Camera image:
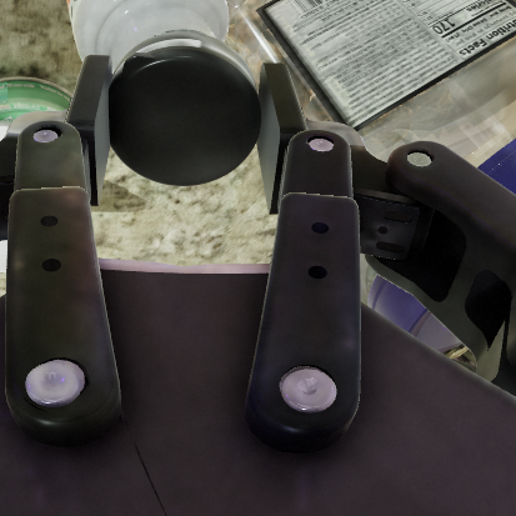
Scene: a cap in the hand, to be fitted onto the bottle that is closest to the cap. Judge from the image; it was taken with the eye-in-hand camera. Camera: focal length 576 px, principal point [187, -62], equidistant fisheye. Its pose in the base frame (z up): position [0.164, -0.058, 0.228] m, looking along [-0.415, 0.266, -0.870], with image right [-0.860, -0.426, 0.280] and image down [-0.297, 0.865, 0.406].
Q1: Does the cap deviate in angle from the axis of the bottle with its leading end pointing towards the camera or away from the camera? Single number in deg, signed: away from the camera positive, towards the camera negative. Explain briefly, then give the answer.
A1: Leading end at [182, 99]
10 mm back along its center line: [182, 117]
If it were straight, that would be at [193, 123]
The difference has a component of 8.3 px towards the camera
At about 2.71 px/mm, that's 8.3 / 2.71 = 3.1 mm
Its tail end leans asin(3.1 / 10) = 18° that way, so its leading end points away from the camera
Answer: 18
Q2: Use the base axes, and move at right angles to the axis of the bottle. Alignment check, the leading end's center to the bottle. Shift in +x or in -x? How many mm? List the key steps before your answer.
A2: Move right ≈ 0.2 mm, along [-0.72, -0.69, 0.00]
Move away from the camera ≈ -0.5 mm, along [-0.69, 0.72, 0.00]
x: 0.2 × -0.72 + -0.5 × -0.69 = 0.2 mm
Answer: +x, 0.2 mm
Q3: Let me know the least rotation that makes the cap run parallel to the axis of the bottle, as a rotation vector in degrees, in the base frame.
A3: [-5, -21, 0]
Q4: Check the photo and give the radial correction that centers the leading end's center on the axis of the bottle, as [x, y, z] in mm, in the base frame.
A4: [0.2, -0.5, 0.0]
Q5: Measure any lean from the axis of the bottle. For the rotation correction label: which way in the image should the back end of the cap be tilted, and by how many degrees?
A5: Right, 12°
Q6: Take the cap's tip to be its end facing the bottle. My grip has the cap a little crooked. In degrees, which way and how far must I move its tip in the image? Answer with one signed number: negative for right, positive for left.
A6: 12°
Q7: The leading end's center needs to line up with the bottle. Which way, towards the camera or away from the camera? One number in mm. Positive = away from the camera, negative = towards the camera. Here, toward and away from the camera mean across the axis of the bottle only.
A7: -0.5
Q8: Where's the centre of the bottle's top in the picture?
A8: [173, 76]
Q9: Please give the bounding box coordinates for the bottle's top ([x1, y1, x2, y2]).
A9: [118, 29, 226, 118]
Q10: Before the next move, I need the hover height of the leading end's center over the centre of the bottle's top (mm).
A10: 9.8 mm
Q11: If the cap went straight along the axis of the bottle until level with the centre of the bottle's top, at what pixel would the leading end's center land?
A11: [173, 77]
